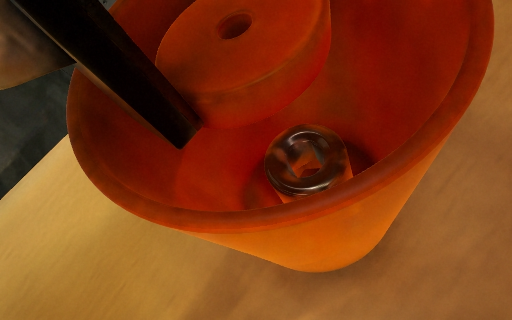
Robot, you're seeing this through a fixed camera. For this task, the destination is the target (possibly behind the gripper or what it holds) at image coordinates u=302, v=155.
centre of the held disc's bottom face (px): (247, 61)
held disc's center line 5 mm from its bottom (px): (238, 43)
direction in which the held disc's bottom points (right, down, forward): [0.35, 0.49, 0.80]
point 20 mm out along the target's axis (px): (288, 119)
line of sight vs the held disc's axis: 52°
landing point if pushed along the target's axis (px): (289, 154)
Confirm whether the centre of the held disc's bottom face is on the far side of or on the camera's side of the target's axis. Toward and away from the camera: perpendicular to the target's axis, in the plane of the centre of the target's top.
far side
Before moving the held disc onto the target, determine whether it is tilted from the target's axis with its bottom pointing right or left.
right
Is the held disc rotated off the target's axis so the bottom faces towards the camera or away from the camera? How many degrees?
2° towards
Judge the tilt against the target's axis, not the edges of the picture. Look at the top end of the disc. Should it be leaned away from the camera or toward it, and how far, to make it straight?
Toward the camera, 2 degrees
